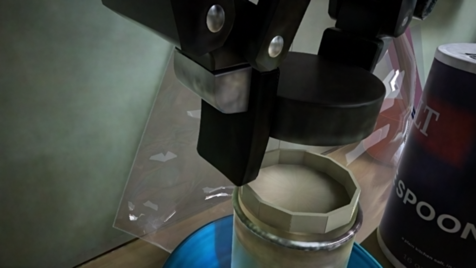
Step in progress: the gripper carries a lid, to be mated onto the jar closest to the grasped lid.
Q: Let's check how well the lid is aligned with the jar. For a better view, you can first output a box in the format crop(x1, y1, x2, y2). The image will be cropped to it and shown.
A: crop(200, 28, 440, 268)
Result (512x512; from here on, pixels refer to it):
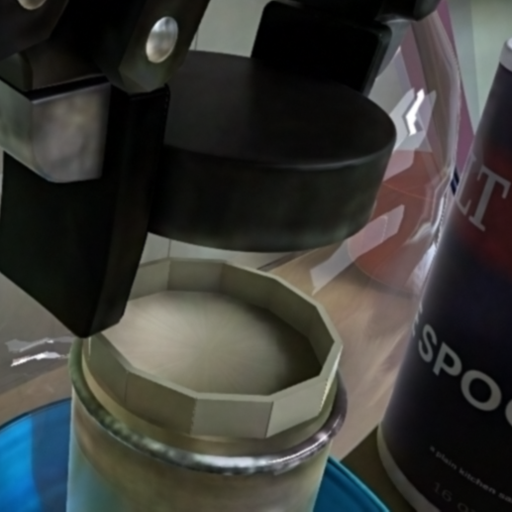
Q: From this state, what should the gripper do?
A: Swing the lid's rear end 3° to the left and 3° further from the camera, pivoting on its leading end. Move the lid 4 mm to the right and 1 mm nearer to the camera. Then push it straight on.
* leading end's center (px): (211, 169)
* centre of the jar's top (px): (211, 317)
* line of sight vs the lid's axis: 66°
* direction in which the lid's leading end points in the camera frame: [-0.09, 0.86, 0.50]
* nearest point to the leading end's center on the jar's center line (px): (234, 174)
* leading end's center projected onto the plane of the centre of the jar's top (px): (190, 311)
